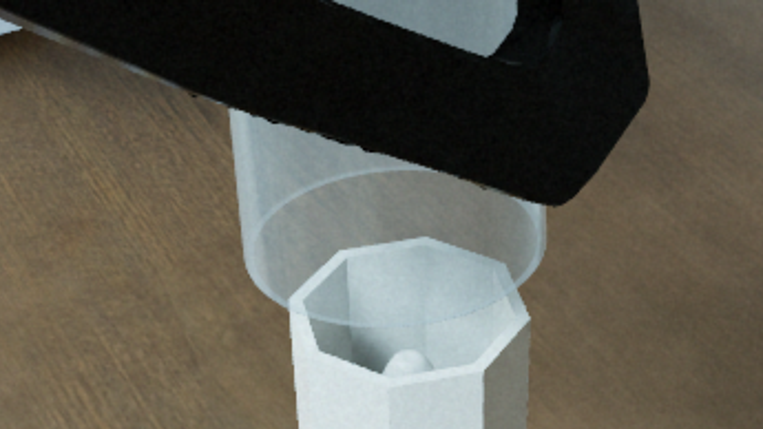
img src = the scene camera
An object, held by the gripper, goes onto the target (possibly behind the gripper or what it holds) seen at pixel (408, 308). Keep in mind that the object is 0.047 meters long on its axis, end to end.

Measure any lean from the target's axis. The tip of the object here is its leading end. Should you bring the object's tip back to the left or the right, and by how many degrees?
The left, 2°
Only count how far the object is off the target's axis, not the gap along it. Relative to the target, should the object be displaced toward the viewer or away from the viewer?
Toward the viewer
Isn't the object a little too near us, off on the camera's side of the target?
No
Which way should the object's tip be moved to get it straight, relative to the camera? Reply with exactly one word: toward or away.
away
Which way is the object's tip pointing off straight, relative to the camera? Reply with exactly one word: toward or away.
toward
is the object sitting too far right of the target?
no
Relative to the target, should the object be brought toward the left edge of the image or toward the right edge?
It should be brought toward the right edge.
